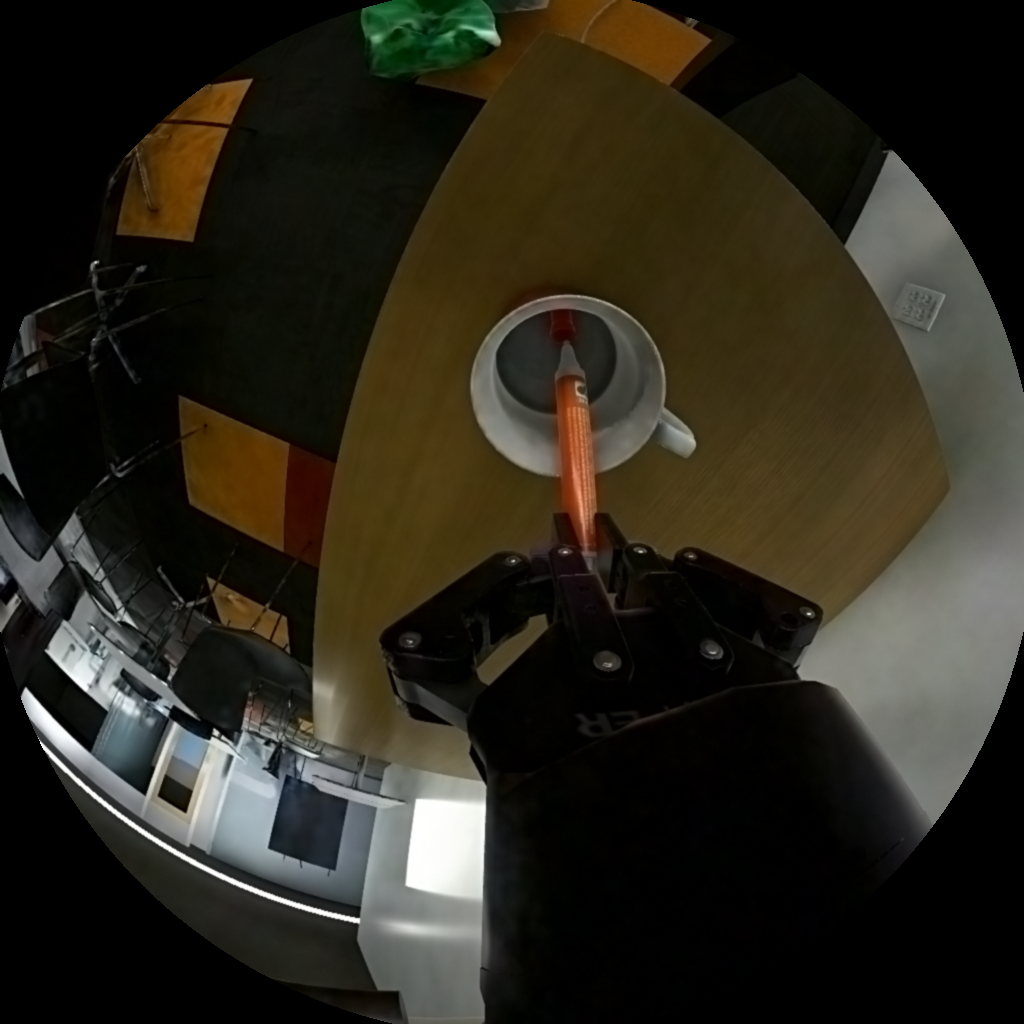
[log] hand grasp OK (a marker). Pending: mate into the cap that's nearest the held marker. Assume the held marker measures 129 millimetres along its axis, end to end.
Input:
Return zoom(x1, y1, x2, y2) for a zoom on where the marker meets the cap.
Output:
zoom(510, 300, 610, 400)
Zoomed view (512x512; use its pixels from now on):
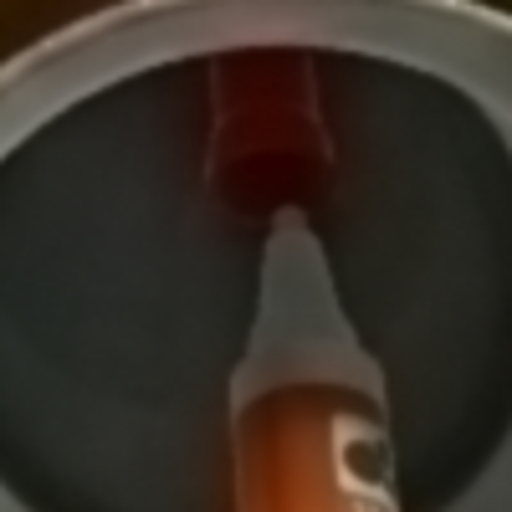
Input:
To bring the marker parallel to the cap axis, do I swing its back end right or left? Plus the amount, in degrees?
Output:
1° left
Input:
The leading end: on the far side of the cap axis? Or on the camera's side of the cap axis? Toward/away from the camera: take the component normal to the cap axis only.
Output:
camera's side
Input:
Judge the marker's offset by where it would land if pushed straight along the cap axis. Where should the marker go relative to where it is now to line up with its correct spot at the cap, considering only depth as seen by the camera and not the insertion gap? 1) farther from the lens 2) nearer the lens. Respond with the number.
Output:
1
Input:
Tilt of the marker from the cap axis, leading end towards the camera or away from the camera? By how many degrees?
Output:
1° away
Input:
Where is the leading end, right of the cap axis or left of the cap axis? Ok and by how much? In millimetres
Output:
1.6 mm right
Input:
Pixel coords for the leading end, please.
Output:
(288, 211)
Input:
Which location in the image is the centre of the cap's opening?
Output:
(272, 184)
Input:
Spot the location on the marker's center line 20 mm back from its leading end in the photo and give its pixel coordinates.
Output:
(302, 348)
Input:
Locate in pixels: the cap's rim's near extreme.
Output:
(269, 149)
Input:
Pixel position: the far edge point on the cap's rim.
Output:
(275, 217)
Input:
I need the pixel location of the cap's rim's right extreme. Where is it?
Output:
(327, 181)
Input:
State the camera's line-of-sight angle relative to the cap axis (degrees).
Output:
50
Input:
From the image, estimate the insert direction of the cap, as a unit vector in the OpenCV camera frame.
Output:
[0.01, -0.97, 0.22]
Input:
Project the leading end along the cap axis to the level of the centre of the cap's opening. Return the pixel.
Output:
(284, 172)
